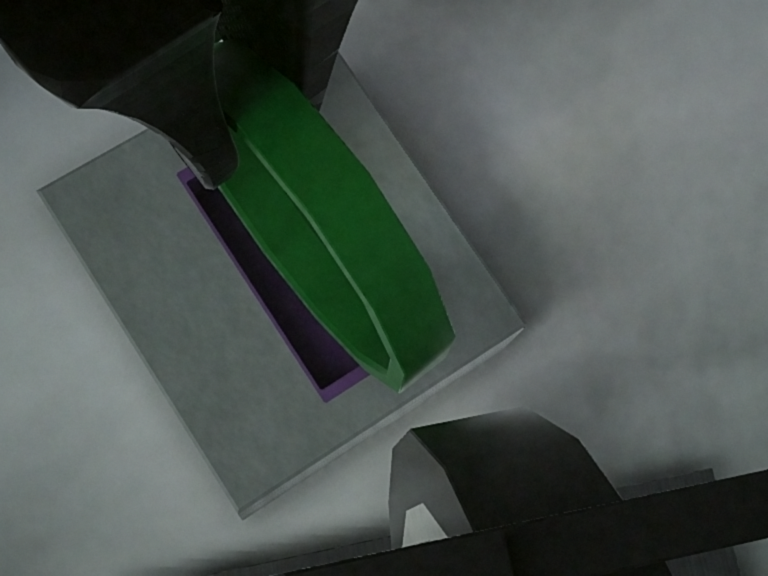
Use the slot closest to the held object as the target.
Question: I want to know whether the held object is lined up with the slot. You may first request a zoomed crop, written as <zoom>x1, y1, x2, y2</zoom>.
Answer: <zoom>90, 50, 560, 520</zoom>
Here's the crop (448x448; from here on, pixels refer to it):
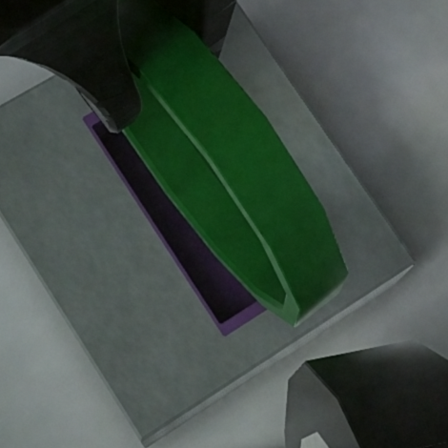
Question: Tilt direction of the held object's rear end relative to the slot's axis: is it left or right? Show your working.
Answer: Leading end at (211, 210)
50 mm back along its center line: (206, 139)
If it were straight, that would be at (218, 143)
The difference has a component of 12.7 px left
At about 5.26 px/mm, that's 12.7 / 5.26 = 2.4 mm
Its rear end leans asin(2.4 / 50) = 3° that way, so its leading end points right
=> Left
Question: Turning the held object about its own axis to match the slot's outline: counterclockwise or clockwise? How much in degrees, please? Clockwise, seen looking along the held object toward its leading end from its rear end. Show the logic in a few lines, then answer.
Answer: Across its leading end, its midline runs from (190, 226) to (231, 195)
Matched to the slot, that would run from (189, 224) to (232, 197)
So it's rolled about 5° counterclockwise
=> Clockwise, 5 degrees
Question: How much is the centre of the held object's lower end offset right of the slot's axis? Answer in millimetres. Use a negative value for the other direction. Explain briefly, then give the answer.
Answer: Leading end at (211, 210), slot at (184, 205)
Gap along the axis ≈ 14.8 mm
Pushed straight in, it lands at (209, 226)
Its miss has a component of 25.5 px right
Scale that way ≈ 4.03 px/mm
Offset = 25.5 / 4.03 = 6.3 mm
=> 6.3
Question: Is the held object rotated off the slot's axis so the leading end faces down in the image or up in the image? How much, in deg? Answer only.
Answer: Down, 1 degree
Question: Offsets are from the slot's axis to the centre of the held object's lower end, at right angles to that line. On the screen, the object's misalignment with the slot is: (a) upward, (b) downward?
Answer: (b) downward
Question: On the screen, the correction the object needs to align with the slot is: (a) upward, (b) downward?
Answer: (a) upward
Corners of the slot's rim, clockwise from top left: (91, 126), (150, 92), (279, 286), (220, 324)
